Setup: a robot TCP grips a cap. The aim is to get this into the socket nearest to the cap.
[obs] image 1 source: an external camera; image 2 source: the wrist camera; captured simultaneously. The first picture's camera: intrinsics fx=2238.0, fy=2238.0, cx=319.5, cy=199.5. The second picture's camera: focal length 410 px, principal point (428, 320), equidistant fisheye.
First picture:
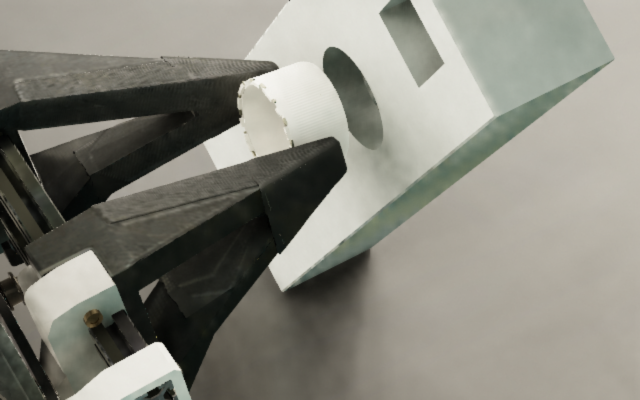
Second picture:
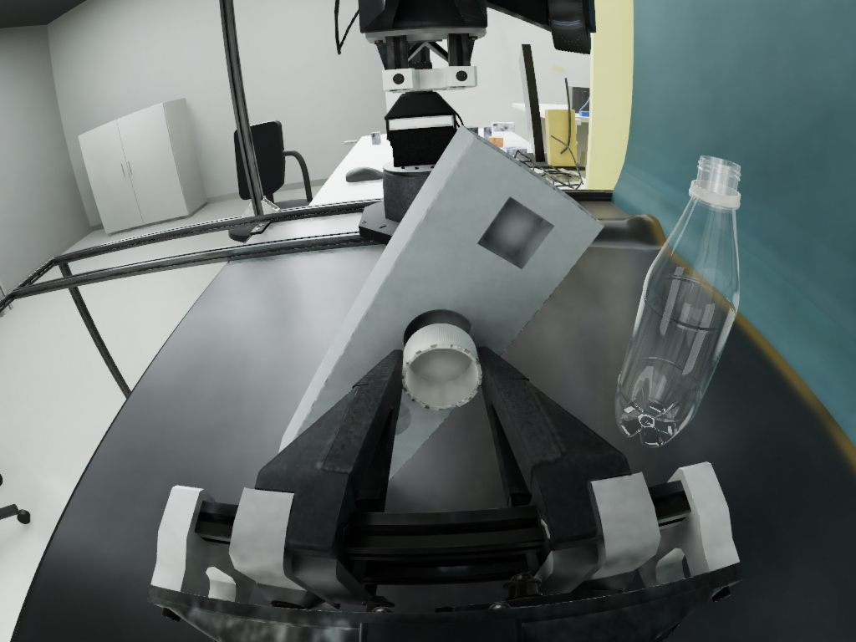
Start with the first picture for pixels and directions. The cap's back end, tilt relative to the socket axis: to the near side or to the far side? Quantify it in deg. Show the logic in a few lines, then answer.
Leading end at (322, 111)
10 mm back along its center line: (291, 123)
If it were straight, that would be at (291, 126)
The difference has a component of 0.7 px to the near side
At about 1.21 px/mm, that's 0.7 / 1.21 = 0.6 mm
Its back end leans asin(0.6 / 10) = 3° that way, so its leading end points to the far side
Answer: 3° to the near side
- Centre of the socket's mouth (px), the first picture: (352, 98)
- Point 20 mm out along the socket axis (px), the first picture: (290, 128)
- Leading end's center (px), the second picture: (439, 353)
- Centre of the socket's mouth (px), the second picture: (439, 339)
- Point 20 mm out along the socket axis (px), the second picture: (443, 370)
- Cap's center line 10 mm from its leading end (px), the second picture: (441, 367)
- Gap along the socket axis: 9.3 mm
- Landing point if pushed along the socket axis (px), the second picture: (438, 340)
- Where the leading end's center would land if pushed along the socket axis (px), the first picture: (351, 97)
